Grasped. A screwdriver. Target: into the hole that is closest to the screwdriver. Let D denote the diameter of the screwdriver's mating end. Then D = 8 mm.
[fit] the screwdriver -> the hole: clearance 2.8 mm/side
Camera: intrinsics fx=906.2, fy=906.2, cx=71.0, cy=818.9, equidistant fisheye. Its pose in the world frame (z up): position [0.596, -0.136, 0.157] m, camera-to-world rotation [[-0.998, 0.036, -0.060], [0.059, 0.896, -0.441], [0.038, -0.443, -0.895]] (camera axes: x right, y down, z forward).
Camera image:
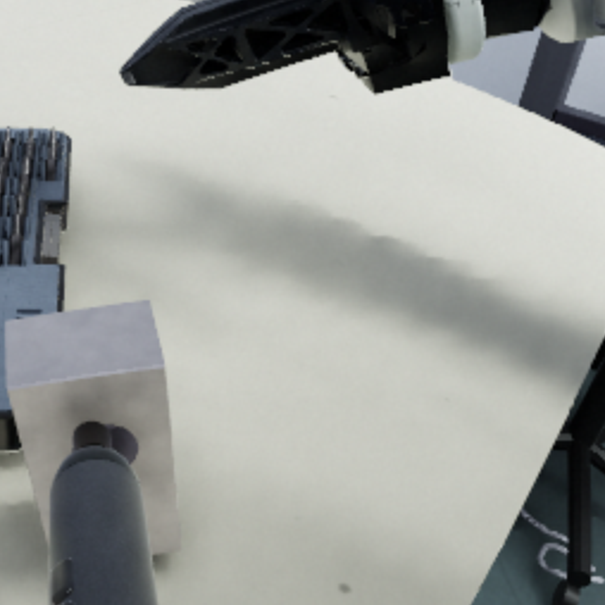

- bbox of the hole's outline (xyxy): [72, 424, 138, 474]
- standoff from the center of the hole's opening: 1.8 mm
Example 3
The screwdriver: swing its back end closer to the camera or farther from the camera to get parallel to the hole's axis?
farther
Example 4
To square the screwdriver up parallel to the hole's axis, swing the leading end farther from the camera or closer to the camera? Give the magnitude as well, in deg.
closer, 13 degrees
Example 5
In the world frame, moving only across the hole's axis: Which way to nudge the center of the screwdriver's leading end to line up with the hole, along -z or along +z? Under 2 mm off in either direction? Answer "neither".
-z
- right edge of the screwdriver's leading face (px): [111, 434]
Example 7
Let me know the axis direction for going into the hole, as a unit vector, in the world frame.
[0.00, -1.00, 0.00]
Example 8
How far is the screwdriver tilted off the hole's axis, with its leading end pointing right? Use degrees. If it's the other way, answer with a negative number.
+1
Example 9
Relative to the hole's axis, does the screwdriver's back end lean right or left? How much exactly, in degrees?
left, 1 degree
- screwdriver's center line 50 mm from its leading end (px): [101, 585]
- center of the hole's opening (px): [105, 450]
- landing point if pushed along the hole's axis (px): [91, 431]
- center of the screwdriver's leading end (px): [91, 436]
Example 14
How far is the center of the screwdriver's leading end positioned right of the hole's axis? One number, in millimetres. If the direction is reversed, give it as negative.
-2.4
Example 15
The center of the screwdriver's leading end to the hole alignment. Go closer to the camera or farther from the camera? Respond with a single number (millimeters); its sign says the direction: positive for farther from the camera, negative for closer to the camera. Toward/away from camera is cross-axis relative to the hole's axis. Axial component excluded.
+5.5
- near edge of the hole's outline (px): [102, 424]
